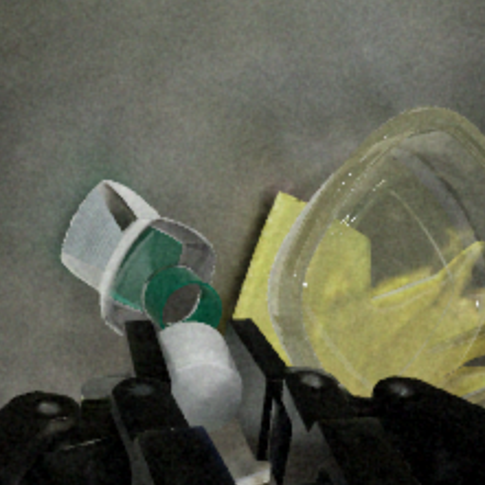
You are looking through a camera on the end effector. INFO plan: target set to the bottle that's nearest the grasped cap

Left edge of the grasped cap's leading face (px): (142, 358)
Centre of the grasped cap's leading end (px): (185, 358)
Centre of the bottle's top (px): (191, 313)
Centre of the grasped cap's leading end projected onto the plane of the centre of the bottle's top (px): (159, 328)
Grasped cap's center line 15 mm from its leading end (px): (196, 392)
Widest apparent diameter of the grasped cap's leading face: 86 px
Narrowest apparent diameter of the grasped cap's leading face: 69 px

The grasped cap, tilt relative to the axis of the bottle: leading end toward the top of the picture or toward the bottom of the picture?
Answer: Up
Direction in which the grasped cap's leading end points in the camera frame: [-0.06, -0.47, 0.88]

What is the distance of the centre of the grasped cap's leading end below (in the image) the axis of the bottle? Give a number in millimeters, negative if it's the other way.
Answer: 4.1

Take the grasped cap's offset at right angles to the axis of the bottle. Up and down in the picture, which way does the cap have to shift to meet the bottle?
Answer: Up
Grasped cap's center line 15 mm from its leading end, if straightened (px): (205, 382)
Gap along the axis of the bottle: 23.1 mm

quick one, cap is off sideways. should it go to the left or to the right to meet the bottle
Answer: to the right

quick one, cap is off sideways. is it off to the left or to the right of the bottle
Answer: to the left
